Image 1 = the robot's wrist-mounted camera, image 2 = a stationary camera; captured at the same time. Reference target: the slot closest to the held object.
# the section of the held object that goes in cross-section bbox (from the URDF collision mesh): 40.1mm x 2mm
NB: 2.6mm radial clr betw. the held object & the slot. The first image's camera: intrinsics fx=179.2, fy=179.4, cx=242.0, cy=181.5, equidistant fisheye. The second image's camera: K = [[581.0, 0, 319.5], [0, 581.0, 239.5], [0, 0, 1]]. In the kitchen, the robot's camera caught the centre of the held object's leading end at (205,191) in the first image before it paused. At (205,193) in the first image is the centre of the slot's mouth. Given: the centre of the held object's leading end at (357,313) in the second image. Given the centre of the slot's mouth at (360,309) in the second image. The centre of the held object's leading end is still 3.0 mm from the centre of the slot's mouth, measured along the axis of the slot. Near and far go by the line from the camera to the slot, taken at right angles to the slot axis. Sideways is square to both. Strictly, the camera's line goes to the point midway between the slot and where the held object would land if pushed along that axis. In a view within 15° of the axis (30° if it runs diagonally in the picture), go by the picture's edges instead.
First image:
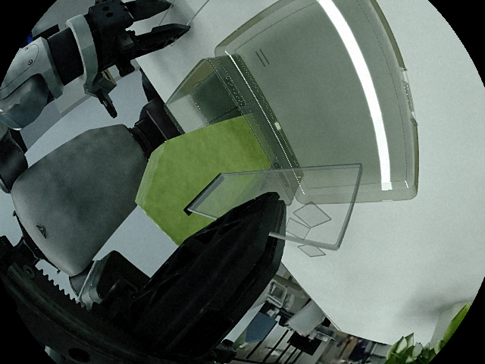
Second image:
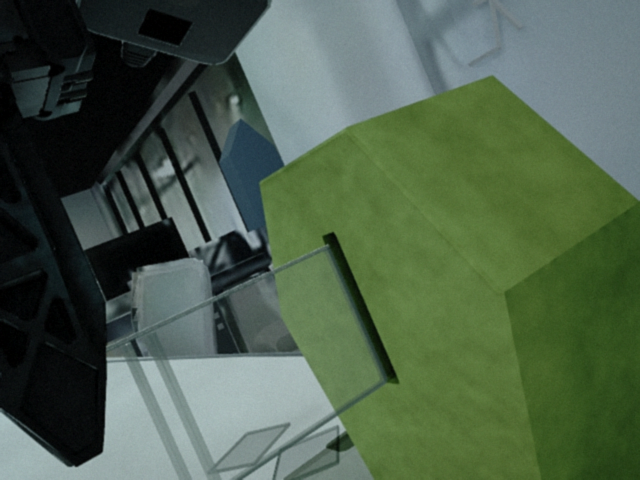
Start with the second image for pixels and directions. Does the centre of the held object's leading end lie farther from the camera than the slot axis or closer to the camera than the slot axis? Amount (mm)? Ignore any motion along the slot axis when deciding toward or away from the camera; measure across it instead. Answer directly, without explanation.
2.4 mm closer

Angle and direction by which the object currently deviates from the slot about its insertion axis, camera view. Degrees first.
2° counterclockwise
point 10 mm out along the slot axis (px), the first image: (211,193)
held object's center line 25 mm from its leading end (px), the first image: (221,192)
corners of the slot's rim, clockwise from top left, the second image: (321,236), (334,231), (400,384), (385,382)
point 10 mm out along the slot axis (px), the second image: (332,325)
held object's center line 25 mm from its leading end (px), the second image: (281,355)
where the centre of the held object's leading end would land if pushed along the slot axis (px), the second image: (365,308)
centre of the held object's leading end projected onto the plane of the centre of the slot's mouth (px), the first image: (203,191)

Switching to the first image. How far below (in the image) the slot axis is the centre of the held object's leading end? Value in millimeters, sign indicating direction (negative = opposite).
-1.7

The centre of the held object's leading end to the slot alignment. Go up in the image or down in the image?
down
